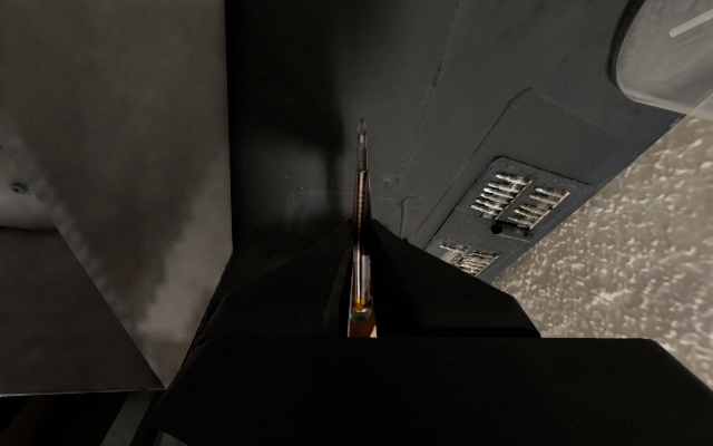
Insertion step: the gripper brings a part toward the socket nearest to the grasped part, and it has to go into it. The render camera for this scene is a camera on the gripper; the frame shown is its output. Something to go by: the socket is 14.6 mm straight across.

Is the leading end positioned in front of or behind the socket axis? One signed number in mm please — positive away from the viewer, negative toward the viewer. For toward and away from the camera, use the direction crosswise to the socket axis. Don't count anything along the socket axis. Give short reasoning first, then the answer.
Leading end at (361,304), socket at (359,310)
Gap along the axis ≈ 4.8 mm
Pushed straight in, it lands at (361,307)
Its miss has a component of 2.4 px away from the viewer
Scale that way ≈ 1.46 px/mm
Offset = 2.4 / 1.46 = 1.6 mm
Final answer: 1.6
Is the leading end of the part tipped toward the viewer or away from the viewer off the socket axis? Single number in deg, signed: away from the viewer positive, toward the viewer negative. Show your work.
If it were straight, the part would be seen about 29° from end-on
It's seen about 36° from end-on
Its tail end leans 36 - 29 = 7° away from the viewer, so its leading end points toward the viewer
Final answer: -7
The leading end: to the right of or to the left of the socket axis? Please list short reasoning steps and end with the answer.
Leading end at (361,304), socket at (359,310)
Gap along the axis ≈ 4.8 mm
Pushed straight in, it lands at (361,307)
Its miss has a component of 2.4 px to the right
Scale that way ≈ 1.53 px/mm
Offset = 2.4 / 1.53 = 1.6 mm
Final answer: right
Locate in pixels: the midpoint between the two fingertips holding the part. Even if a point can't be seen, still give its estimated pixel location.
(361,229)
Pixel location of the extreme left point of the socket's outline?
(348,310)
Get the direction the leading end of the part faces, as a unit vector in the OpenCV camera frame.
[0.01, 0.83, 0.55]
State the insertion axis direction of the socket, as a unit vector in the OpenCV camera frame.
[0.03, 0.77, 0.64]
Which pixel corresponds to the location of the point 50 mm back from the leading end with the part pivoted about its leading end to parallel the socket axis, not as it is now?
(360,250)
